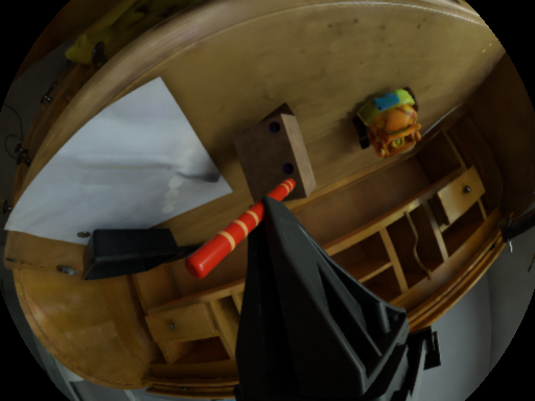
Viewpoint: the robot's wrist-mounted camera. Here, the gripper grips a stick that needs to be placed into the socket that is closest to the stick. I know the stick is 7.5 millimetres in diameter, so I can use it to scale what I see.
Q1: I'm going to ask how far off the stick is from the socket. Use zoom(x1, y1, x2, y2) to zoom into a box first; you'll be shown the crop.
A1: zoom(220, 130, 330, 240)
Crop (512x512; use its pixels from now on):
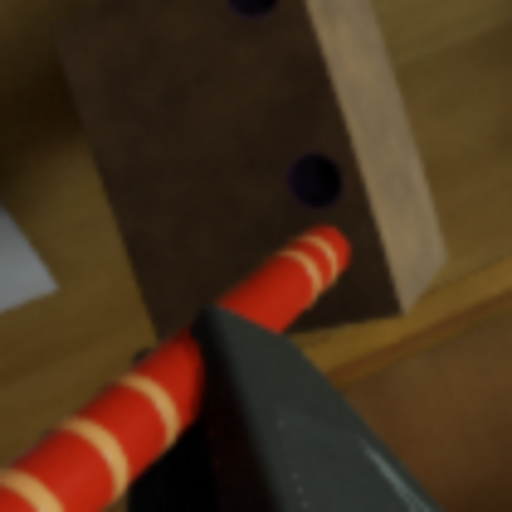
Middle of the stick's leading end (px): [325, 248]
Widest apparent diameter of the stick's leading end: 54 px
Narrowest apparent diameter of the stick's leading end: 49 px
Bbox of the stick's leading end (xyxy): [300, 222, 351, 274]
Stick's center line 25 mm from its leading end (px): [254, 311]
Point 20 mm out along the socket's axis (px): [265, 210]
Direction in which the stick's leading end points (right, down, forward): [0.41, -0.35, 0.84]
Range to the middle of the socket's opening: 14.0 cm
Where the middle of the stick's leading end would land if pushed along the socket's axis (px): [367, 214]
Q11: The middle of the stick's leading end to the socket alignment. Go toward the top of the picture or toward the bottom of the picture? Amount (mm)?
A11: 4.2 mm up
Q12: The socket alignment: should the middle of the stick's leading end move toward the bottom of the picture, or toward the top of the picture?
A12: Up
